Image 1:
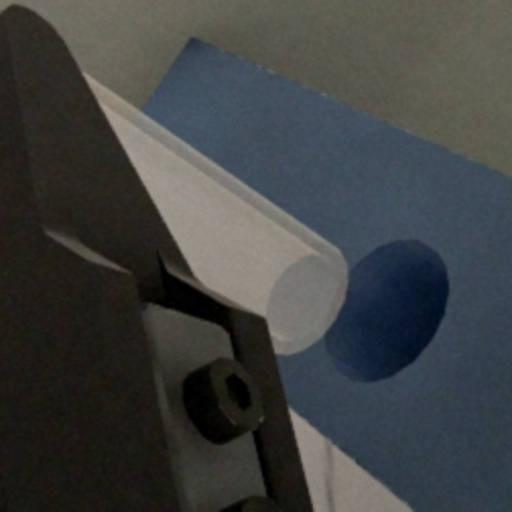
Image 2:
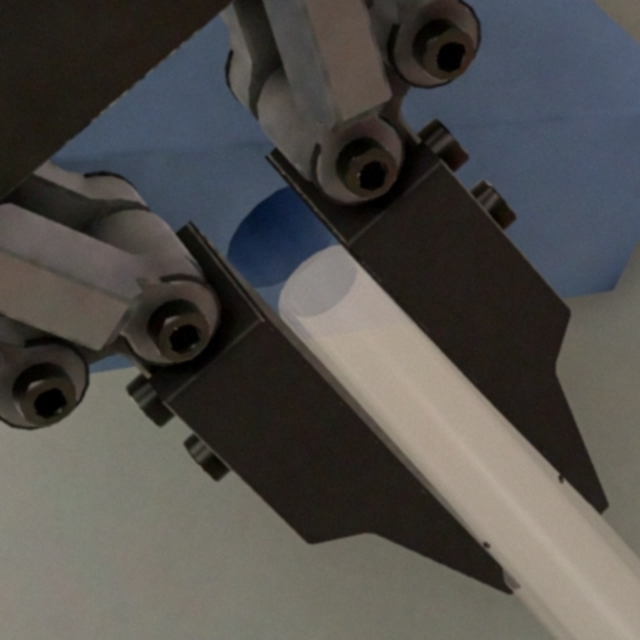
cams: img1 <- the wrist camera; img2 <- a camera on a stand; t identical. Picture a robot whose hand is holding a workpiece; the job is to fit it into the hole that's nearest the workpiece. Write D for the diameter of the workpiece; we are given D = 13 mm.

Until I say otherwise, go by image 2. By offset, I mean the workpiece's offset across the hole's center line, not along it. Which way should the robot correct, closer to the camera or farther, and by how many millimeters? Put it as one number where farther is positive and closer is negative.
+7.2 mm

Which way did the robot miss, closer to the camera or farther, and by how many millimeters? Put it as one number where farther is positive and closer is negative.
-7.2 mm

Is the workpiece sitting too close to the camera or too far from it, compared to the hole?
Too close
